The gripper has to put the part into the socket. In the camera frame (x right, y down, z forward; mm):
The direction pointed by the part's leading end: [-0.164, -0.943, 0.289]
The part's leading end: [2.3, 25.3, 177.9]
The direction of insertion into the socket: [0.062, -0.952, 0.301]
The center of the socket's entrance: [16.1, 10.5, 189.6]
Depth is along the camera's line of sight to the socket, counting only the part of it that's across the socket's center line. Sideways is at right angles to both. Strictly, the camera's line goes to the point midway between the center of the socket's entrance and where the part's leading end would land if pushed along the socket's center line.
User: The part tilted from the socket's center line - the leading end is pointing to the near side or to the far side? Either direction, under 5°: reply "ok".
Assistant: ok
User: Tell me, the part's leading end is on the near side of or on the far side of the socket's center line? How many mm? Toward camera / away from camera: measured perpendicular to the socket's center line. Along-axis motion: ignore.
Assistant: 7.2 mm to the near side
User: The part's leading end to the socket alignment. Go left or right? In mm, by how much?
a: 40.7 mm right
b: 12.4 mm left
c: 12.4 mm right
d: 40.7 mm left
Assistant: c
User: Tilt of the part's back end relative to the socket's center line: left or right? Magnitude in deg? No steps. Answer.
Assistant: 13.0° right
